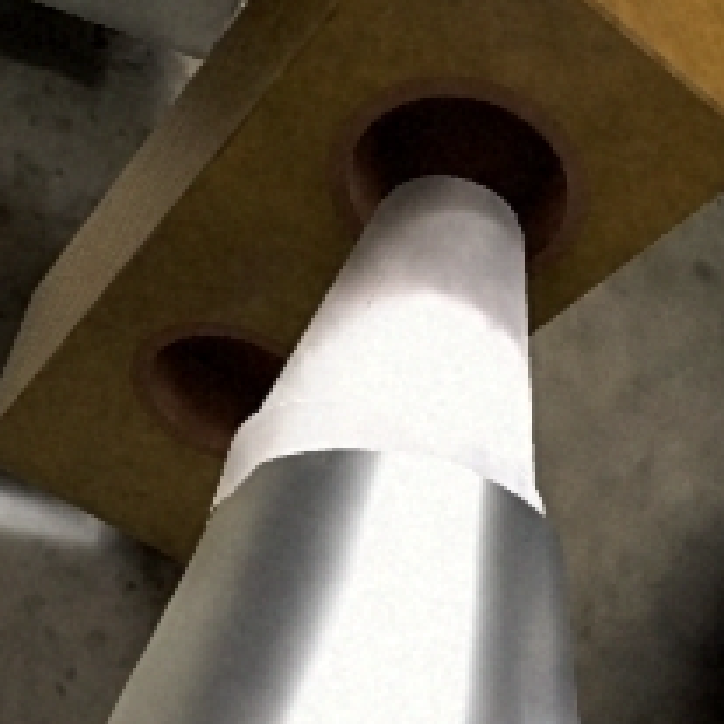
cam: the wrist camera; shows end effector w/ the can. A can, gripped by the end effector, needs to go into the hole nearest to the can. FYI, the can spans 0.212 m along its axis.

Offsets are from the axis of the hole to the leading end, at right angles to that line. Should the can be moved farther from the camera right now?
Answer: Yes
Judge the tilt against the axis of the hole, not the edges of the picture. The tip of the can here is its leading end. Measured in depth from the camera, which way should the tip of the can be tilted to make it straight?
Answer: Away from the camera
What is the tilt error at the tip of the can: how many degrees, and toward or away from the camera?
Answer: 6.7° toward the camera
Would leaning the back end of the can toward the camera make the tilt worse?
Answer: No
